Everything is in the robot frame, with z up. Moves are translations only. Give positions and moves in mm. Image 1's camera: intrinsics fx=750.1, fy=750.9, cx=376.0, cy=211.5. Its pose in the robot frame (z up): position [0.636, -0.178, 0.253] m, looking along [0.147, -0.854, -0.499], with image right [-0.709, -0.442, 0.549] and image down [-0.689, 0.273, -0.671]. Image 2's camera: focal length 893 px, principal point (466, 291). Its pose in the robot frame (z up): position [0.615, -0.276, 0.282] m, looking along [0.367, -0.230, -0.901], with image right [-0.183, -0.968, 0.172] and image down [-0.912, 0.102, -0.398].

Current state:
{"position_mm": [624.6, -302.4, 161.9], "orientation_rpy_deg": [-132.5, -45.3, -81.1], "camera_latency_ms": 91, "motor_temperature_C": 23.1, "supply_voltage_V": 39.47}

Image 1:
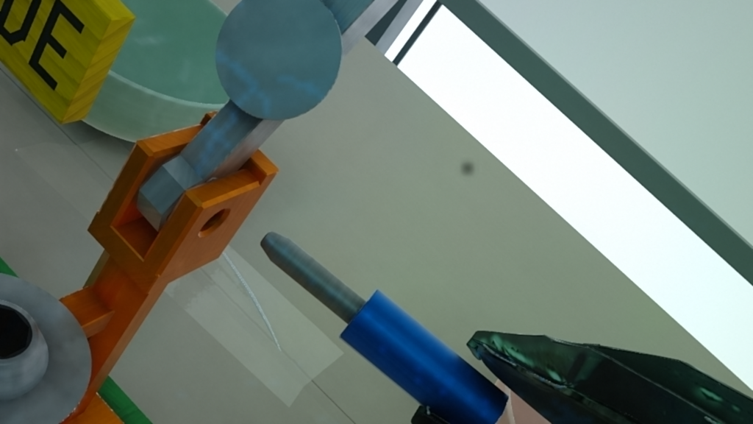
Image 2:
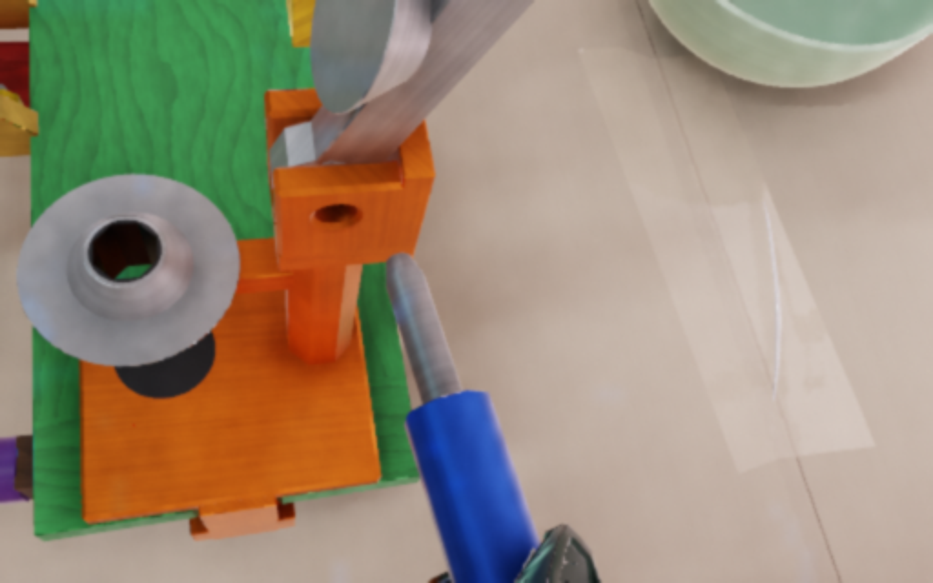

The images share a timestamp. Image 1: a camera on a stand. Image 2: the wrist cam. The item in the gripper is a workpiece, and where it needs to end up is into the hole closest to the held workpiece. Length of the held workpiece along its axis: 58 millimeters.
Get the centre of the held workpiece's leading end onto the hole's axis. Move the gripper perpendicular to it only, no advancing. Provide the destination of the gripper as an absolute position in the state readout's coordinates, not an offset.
[624.6, -294.1, 162.0]
